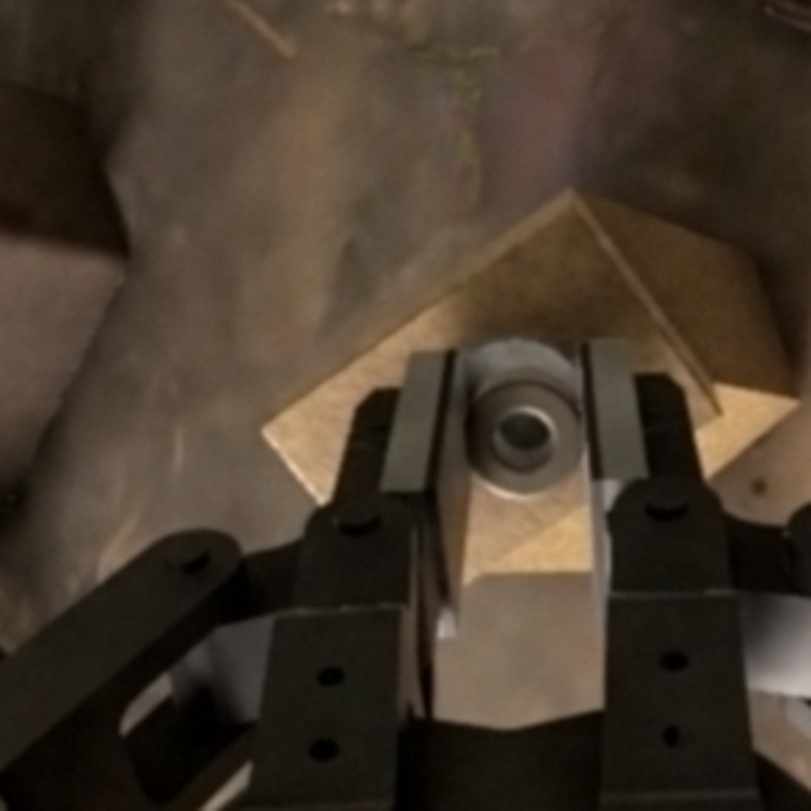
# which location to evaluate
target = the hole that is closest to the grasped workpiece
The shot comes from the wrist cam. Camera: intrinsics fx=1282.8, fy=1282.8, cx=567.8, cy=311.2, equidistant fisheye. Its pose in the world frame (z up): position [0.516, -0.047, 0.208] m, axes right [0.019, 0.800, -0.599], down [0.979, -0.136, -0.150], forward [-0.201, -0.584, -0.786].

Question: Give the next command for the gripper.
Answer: Tilt the grasped workpiece's tail end 7 deg away from the camera, pivoting on its leading end. Then push it straight in.

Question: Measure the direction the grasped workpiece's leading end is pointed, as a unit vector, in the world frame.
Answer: [-0.33, -0.56, -0.76]

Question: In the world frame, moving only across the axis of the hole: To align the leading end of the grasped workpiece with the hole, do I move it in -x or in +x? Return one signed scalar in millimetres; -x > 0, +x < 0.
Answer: 0.4

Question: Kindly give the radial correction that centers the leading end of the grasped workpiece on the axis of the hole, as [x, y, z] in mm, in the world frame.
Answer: [-0.4, -1.2, 1.1]
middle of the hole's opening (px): (516, 410)
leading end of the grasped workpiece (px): (525, 423)
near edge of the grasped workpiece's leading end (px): (531, 365)
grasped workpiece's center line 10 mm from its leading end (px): (523, 439)
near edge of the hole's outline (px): (522, 340)
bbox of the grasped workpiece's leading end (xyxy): [467, 365, 584, 480]
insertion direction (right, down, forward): [0.00, -0.26, 0.96]
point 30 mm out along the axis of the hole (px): (507, 491)
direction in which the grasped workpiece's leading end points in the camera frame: [0.00, -0.13, 0.99]
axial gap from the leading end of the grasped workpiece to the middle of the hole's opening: 4.4 mm
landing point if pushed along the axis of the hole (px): (526, 413)
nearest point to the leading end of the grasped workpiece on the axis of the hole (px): (514, 421)
